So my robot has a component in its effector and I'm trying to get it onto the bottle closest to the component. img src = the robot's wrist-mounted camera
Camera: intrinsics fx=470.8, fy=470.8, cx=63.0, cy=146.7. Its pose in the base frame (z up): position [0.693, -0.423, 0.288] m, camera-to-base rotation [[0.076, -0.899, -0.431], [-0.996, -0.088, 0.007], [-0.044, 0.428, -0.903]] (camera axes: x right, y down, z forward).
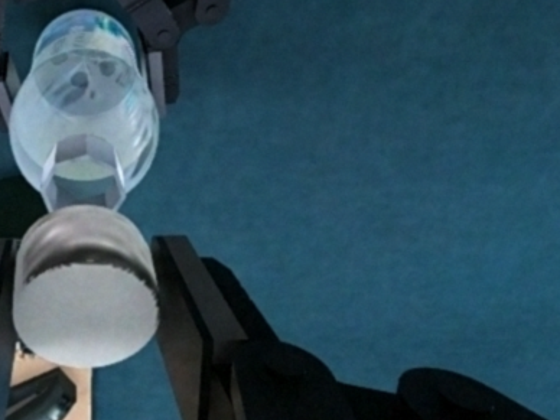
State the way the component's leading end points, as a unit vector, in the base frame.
[0.01, 0.06, -1.00]
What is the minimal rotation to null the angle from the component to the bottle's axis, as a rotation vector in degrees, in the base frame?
[-3, 1, 0]
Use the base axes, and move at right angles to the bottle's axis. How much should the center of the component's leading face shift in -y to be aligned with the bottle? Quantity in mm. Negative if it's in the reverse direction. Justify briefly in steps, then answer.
Move right ≈ -0.1 mm, along [0.08, -1.00, 0.00]
Move away from the camera ≈ 1.6 mm, along [-1.00, -0.08, 0.00]
y: -0.1 × -1.0 + 1.6 × -0.08 = 0.0 mm
Final answer: 0.0
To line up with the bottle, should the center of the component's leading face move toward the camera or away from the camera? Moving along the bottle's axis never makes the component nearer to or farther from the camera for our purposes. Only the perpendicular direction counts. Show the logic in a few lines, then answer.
Leading end at (82, 257), bottle at (83, 193)
Gap along the axis ≈ 31.5 mm
Pushed straight on, it lands at (83, 189)
Its miss has a component of 4.6 px toward the camera
Scale that way ≈ 2.91 px/mm
Offset = 4.6 / 2.91 = 1.6 mm
Final answer: away
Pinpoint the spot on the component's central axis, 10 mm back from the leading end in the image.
(84, 287)
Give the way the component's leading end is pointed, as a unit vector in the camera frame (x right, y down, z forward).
[-0.02, -0.45, 0.89]
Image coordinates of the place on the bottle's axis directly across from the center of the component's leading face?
(82, 262)
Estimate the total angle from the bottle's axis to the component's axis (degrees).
4
